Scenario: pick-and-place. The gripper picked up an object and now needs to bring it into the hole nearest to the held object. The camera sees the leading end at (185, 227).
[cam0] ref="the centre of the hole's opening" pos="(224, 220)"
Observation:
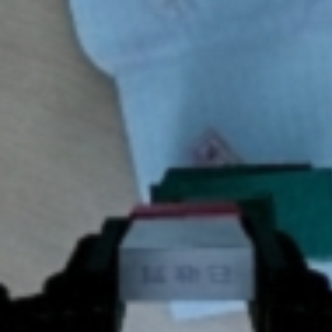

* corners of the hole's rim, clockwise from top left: (170, 198), (271, 189), (280, 243), (175, 254)
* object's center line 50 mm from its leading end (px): (186, 260)
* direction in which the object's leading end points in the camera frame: [-0.01, -0.03, 1.00]
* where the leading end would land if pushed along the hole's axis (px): (185, 234)
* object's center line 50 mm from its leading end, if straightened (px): (187, 194)
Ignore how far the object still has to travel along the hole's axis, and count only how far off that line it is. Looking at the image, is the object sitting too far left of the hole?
Yes
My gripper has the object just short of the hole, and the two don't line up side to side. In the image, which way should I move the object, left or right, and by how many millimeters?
Right, 15.9 mm
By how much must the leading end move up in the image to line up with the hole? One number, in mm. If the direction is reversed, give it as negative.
5.7
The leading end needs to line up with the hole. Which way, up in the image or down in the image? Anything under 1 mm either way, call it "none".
up
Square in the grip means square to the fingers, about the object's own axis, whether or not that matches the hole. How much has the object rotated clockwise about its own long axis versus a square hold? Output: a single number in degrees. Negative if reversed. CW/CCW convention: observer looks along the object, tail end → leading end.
-0.3
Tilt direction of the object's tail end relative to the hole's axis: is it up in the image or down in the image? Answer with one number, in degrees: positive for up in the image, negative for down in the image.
-21.0
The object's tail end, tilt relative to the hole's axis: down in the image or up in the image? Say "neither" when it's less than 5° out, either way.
down
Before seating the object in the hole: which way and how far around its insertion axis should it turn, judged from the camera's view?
counterclockwise 4.8°
